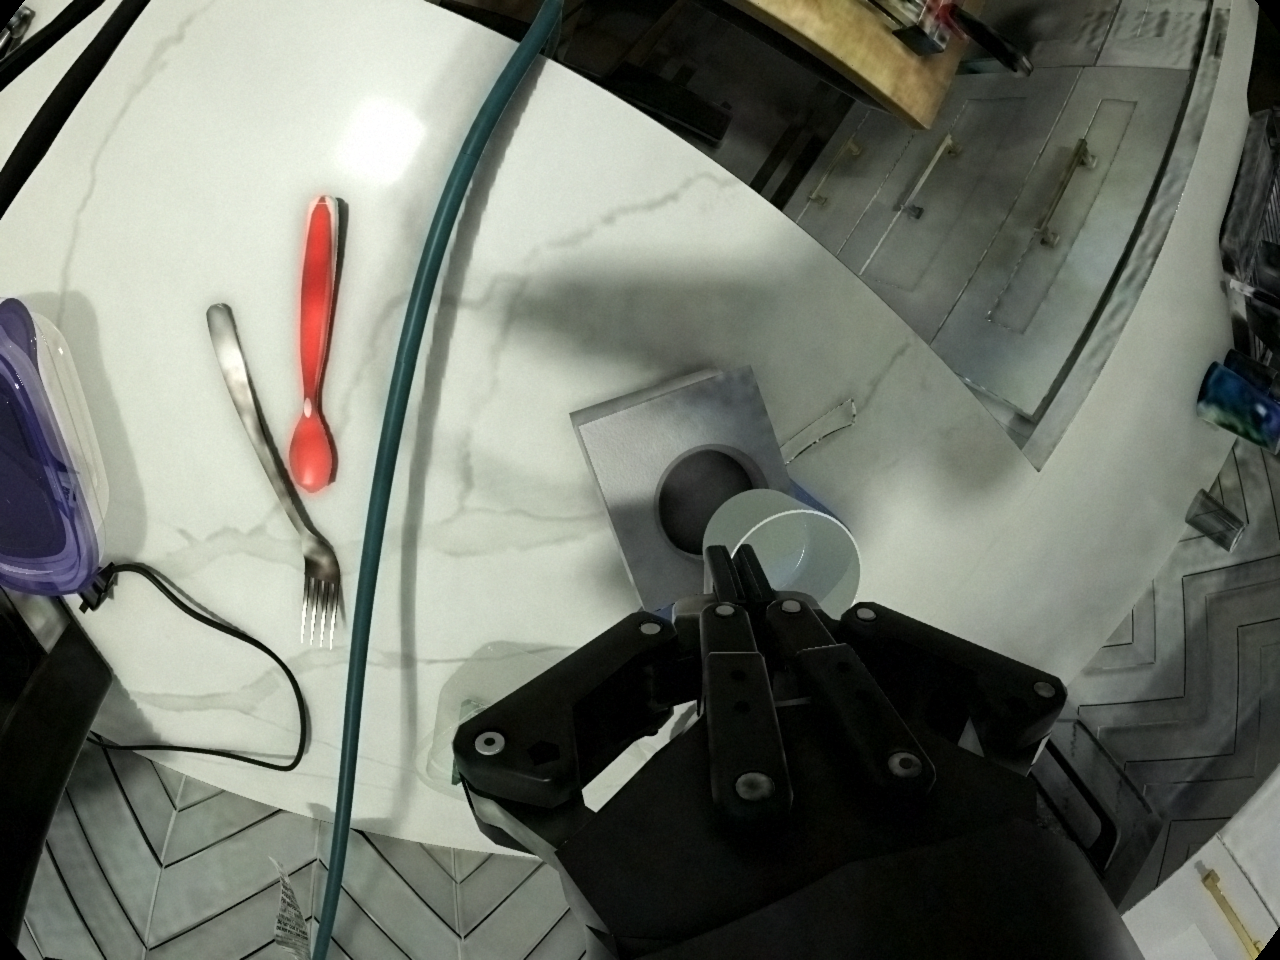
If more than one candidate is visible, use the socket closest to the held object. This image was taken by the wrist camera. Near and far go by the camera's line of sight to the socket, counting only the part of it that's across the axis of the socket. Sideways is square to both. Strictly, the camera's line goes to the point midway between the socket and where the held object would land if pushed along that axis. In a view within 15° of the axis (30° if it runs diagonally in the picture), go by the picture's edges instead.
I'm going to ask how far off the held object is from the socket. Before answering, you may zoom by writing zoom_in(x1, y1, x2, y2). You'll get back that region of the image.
zoom_in(540, 370, 850, 680)
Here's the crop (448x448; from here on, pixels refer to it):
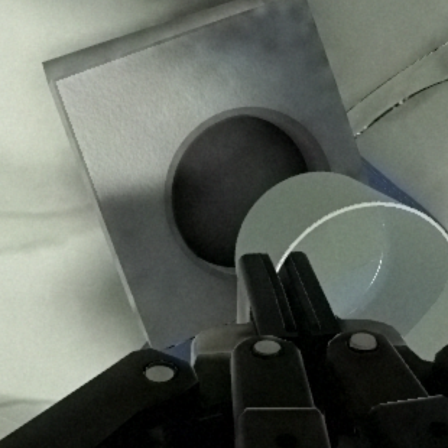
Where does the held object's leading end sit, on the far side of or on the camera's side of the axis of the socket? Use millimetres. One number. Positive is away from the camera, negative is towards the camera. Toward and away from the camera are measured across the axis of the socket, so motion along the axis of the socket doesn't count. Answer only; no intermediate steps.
18
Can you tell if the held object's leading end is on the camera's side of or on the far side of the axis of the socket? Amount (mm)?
18 mm to the far side
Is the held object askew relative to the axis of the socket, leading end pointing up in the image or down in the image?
Up
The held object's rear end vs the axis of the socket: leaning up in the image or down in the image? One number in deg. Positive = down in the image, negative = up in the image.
8
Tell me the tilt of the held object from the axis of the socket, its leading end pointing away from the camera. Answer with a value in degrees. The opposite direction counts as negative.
3
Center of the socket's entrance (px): [251, 195]
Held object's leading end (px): [313, 250]
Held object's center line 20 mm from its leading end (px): [334, 271]
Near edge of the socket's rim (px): [176, 167]
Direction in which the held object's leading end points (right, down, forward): [-0.05, -0.15, 0.99]
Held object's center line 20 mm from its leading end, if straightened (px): [341, 262]
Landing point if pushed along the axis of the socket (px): [296, 243]
